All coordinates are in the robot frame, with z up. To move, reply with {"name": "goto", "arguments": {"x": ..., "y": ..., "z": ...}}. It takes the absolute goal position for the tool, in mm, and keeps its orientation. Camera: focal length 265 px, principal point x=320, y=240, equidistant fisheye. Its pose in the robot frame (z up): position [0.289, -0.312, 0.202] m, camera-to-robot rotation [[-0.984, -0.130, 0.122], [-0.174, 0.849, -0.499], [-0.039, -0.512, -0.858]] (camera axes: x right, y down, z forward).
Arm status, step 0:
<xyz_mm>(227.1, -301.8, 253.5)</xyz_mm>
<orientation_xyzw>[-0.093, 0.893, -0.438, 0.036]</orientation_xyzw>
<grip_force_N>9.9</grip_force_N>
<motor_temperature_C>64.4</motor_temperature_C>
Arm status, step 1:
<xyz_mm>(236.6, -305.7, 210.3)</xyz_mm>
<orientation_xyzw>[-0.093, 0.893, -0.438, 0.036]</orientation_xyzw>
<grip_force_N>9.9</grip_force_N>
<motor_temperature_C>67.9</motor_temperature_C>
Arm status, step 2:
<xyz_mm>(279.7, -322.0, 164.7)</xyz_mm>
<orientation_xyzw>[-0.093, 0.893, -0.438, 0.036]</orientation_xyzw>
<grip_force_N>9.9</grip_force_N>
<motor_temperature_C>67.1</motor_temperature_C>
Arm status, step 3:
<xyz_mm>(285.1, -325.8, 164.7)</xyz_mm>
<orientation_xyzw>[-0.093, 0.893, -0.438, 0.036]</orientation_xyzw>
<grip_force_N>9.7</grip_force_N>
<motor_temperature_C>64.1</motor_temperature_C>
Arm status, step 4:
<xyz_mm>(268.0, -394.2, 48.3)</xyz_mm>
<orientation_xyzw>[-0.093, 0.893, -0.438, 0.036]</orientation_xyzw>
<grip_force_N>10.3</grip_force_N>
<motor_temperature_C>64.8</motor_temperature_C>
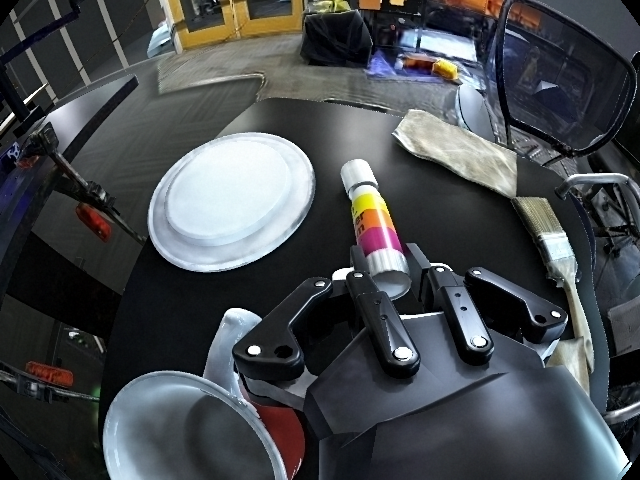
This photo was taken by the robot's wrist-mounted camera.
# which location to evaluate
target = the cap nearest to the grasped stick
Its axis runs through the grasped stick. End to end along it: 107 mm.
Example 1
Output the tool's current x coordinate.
268.0
